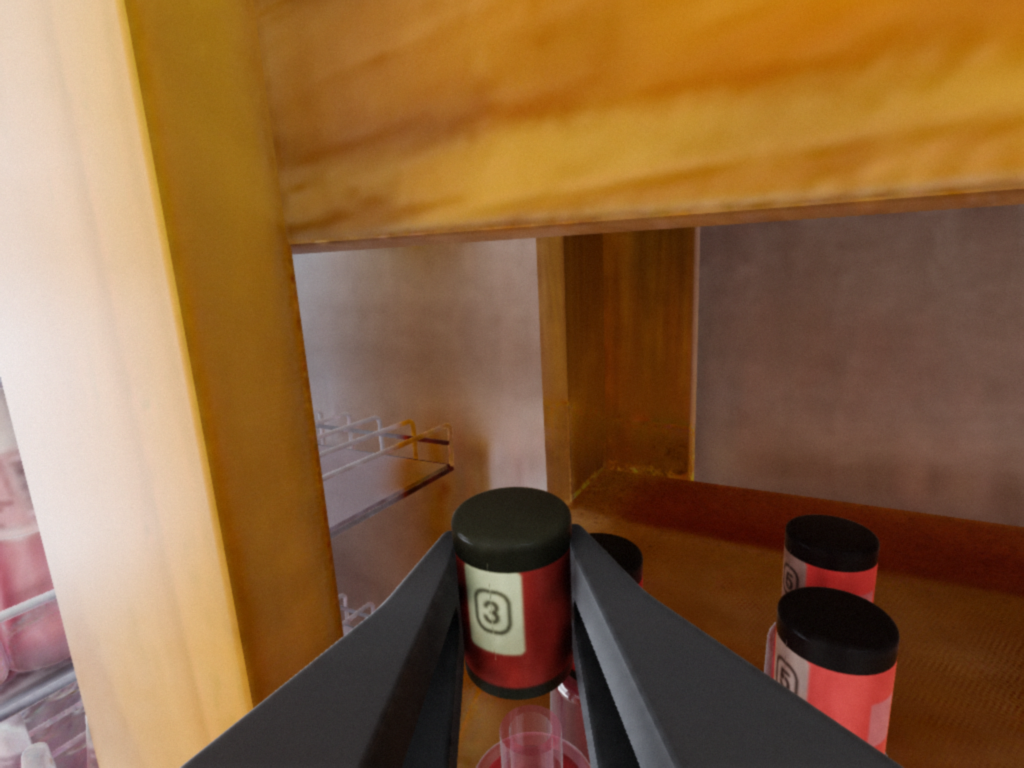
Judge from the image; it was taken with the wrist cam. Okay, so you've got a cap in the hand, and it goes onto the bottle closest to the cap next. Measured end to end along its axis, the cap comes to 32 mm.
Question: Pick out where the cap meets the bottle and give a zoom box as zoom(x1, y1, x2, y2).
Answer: zoom(350, 378, 740, 768)
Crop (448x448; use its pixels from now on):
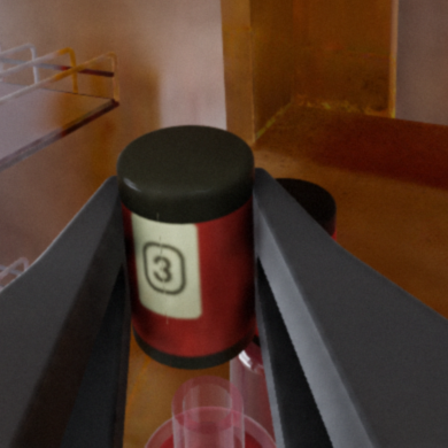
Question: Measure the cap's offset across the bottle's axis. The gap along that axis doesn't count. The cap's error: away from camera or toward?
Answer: Toward the camera.
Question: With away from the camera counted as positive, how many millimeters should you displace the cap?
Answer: 2 mm
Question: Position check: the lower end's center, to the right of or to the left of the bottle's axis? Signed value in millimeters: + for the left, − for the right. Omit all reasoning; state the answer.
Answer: 2
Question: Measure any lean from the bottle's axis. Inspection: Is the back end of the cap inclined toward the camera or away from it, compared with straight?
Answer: The back end is inclined 3° toward the camera.
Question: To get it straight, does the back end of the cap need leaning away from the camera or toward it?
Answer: Away from the camera
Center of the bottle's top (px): (207, 403)
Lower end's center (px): (194, 318)
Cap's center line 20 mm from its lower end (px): (188, 218)
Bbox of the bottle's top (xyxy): [171, 375, 243, 434]
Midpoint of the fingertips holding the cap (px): (188, 200)
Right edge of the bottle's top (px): (243, 401)
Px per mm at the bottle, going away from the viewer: 4.5
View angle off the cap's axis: 48 deg
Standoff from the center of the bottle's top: 19 mm
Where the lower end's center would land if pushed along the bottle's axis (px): (199, 410)
